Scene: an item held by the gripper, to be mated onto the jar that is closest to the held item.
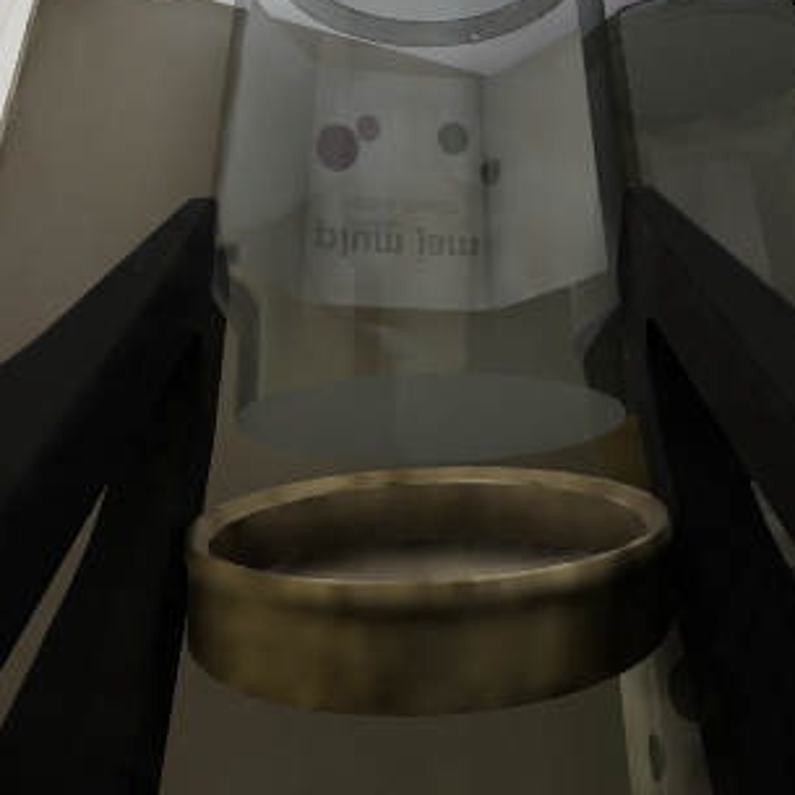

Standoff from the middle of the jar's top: 8.3 mm
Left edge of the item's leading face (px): (188, 521)

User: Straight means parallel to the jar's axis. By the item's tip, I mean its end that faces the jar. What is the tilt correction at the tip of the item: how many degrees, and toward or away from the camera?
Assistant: 20° away from the camera
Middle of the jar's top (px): (431, 425)
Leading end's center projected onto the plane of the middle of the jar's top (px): (428, 424)
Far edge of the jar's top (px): (431, 463)
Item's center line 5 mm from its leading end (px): (430, 566)
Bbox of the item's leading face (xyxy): [183, 465, 671, 583]
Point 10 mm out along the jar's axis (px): (432, 531)
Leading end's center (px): (429, 511)
